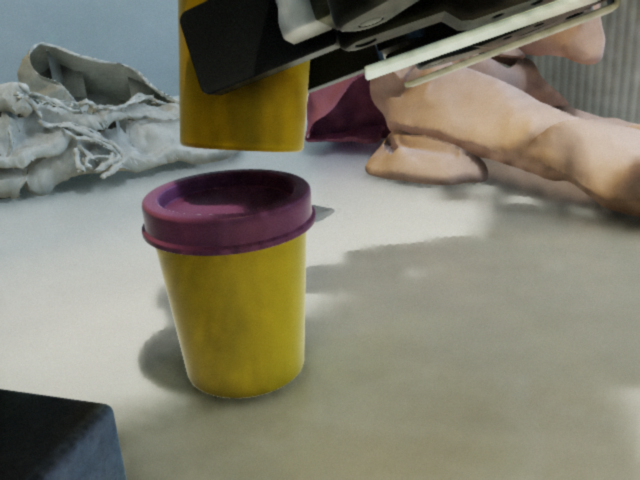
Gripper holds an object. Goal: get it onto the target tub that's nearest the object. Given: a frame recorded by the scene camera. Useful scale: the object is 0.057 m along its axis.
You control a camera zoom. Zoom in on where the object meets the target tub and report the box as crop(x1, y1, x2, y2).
crop(130, 0, 480, 350)
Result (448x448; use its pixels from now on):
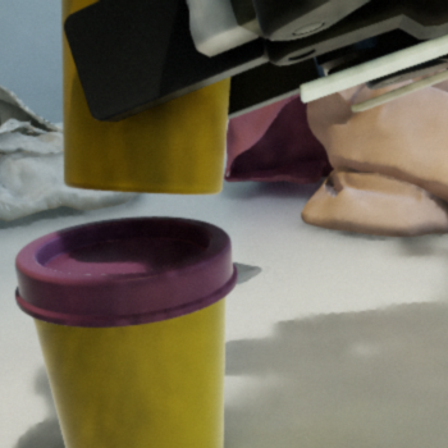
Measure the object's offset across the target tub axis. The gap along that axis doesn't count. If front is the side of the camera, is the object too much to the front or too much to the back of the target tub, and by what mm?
Too much to the back, 13.3 mm.
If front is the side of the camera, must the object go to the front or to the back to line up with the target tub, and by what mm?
To the front, 13.3 mm.
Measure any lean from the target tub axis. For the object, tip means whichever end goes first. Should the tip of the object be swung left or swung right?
It should be swung right.
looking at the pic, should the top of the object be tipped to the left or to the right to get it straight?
left
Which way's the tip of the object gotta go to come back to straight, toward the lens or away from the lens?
Away
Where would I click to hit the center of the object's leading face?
[143, 190]
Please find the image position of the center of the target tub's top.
[123, 244]
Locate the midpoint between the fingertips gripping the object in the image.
[128, 85]
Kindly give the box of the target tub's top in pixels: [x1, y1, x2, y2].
[13, 215, 229, 281]
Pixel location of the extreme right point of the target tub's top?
[230, 234]
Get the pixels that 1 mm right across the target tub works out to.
4.6
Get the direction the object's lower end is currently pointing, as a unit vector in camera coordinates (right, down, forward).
[-0.05, 0.99, 0.16]
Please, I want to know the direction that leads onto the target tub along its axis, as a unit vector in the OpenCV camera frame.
[0.06, 0.93, 0.37]
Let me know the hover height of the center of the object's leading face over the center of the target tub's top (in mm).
8.3 mm
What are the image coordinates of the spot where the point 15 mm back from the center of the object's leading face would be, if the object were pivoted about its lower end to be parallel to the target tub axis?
[137, 125]
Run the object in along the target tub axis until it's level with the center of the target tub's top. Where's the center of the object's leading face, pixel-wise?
[147, 225]
